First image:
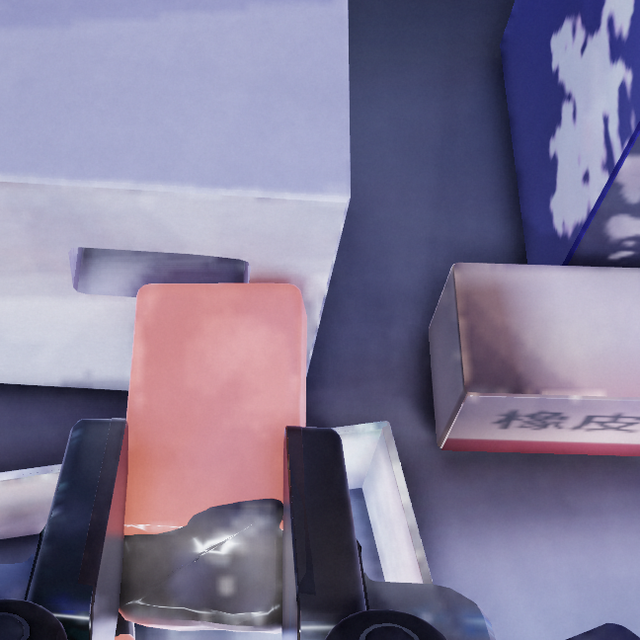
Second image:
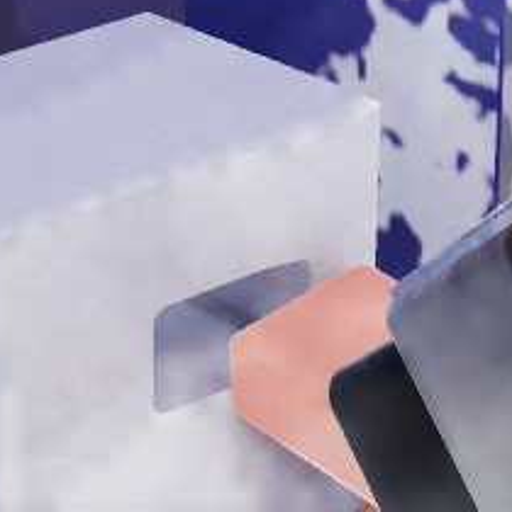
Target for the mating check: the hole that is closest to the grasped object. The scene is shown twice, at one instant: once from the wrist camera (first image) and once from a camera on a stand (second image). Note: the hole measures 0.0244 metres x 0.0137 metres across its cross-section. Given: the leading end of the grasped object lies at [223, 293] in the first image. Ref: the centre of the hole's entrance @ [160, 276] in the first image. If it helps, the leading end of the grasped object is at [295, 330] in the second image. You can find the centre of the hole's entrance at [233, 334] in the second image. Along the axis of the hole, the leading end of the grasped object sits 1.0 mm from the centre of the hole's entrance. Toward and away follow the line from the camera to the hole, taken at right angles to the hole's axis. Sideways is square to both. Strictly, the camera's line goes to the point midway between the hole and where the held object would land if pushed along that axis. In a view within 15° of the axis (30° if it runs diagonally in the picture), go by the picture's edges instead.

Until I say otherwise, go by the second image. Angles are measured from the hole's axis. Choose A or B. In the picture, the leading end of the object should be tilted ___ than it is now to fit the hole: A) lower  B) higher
A
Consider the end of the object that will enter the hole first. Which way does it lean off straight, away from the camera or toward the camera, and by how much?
Toward the camera, 4°
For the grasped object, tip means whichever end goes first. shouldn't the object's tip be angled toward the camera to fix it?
no
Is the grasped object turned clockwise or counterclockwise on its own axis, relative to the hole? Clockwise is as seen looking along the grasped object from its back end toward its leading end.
counterclockwise
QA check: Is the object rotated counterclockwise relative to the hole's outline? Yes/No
Yes
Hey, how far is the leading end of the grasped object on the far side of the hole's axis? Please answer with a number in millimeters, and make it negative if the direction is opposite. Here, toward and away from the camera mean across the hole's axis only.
8
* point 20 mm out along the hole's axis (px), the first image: [148, 415]
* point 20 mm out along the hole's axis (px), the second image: [358, 396]
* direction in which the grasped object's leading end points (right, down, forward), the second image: [-0.64, -0.40, 0.65]
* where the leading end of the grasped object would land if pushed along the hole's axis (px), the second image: [289, 327]
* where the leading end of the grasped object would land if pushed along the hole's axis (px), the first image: [223, 287]
